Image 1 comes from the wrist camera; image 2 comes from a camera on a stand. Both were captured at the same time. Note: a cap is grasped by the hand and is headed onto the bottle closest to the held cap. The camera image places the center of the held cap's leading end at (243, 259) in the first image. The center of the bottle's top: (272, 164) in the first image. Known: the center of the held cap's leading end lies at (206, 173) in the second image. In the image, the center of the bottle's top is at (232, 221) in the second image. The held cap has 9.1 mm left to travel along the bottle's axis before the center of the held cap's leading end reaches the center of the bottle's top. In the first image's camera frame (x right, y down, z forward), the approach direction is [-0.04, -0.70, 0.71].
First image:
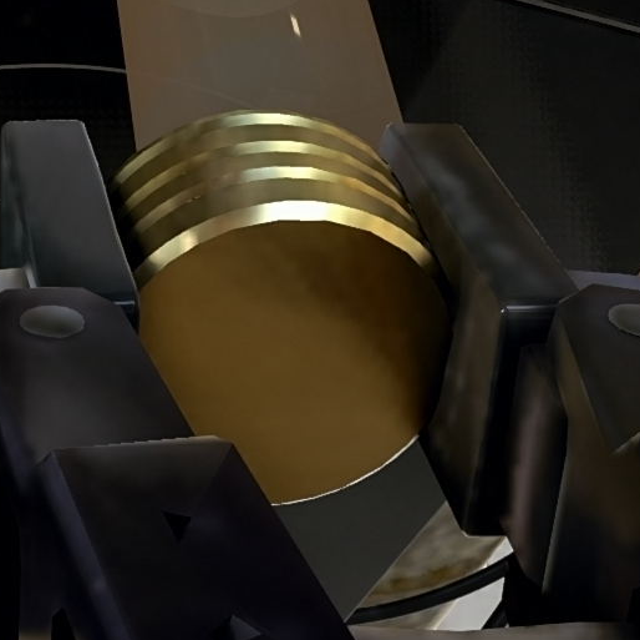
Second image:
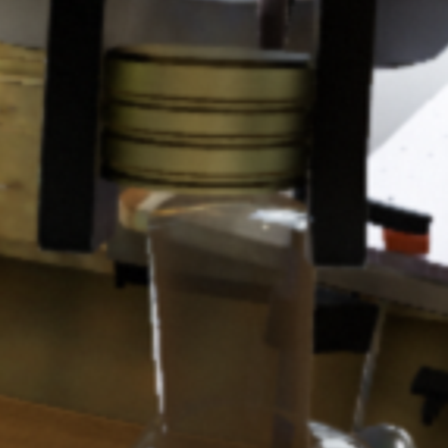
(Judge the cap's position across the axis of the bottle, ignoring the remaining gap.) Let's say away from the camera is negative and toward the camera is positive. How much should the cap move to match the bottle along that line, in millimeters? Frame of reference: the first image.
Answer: +2 mm

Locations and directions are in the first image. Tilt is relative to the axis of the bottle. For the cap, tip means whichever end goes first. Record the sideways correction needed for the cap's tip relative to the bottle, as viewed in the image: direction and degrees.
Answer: Right, 4°

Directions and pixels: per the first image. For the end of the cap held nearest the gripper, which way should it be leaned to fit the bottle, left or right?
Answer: left

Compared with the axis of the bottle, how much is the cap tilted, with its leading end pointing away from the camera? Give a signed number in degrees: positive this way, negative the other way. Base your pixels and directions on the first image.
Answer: 13

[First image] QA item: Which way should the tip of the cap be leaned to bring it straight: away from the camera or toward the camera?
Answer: The tip should be leaned 13° toward the camera.

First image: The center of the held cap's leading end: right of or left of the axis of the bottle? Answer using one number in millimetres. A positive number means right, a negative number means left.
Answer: -4
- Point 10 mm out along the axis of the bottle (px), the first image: (289, 241)
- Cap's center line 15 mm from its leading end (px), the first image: (275, 357)
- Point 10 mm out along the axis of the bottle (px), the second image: (232, 158)
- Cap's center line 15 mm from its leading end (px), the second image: (211, 63)
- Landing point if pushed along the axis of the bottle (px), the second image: (206, 231)
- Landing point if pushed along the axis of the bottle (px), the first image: (231, 189)

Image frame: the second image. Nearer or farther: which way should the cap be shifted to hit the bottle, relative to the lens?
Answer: Farther

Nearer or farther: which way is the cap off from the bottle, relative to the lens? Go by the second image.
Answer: Nearer

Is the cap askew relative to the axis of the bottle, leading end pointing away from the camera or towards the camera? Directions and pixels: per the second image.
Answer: Towards
